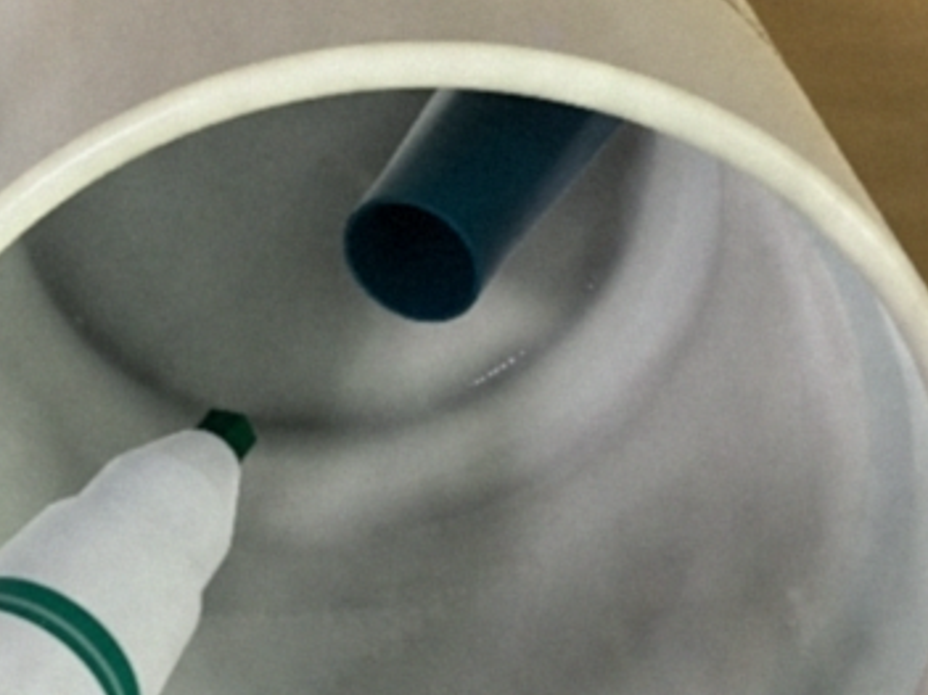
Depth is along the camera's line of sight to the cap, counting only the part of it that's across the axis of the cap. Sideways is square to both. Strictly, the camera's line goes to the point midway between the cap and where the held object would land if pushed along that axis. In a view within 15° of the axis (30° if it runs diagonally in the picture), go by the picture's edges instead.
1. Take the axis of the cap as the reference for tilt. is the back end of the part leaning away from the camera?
no
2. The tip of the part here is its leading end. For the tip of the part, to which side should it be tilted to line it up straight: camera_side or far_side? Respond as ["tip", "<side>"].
["tip", "camera_side"]
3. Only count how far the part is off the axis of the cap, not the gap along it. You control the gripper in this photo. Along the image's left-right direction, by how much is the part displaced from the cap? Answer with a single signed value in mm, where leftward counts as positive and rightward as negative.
+4.2 mm
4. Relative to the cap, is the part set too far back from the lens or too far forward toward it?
Too far forward toward the lens, 5.7 mm.
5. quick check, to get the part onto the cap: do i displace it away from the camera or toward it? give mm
away from the camera, 5.7 mm
